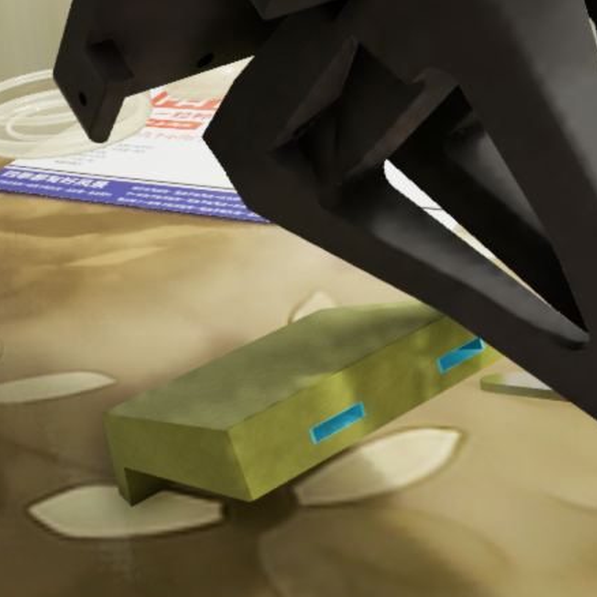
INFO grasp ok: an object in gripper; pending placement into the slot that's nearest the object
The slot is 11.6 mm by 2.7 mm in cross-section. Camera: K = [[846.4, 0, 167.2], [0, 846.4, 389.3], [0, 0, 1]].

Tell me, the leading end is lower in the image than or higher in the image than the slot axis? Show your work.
Leading end at (487, 380), slot at (461, 354)
Gap along the axis ≈ 5.2 mm
Pushed straight in, it lands at (466, 379)
Its miss has a component of 25.3 px toward the bottom of the picture
Scale that way ≈ 5.01 px/mm
Offset = 25.3 / 5.01 = 5.0 mm
Answer: Lower
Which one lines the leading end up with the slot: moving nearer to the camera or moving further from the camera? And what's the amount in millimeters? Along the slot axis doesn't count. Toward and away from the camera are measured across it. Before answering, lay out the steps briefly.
Leading end at (487, 380), slot at (461, 354)
Gap along the axis ≈ 5.2 mm
Pushed straight in, it lands at (466, 379)
Its miss has a component of 5.8 px further from the camera
Scale that way ≈ 3.71 px/mm
Offset = 5.8 / 3.71 = 1.6 mm
Answer: Nearer, 1.6 mm
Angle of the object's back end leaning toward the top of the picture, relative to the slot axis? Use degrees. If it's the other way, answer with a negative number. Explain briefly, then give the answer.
Leading end at (487, 380)
10 mm back along its center line: (530, 384)
If it were straight, that would be at (529, 381)
The difference has a component of 3.7 px toward the bottom of the picture
At about 5.43 px/mm, that's 3.7 / 5.43 = 0.7 mm
Its back end leans asin(0.7 / 10) = 4° that way, so its leading end points toward the top of the picture
Answer: -4
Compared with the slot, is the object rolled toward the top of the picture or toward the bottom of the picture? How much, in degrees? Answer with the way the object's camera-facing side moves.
Up, 12°
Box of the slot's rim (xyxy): [439, 337, 482, 371]
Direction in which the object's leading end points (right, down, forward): [-0.47, -0.10, 0.88]
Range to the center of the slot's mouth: 17.8 cm
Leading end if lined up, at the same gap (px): (481, 353)
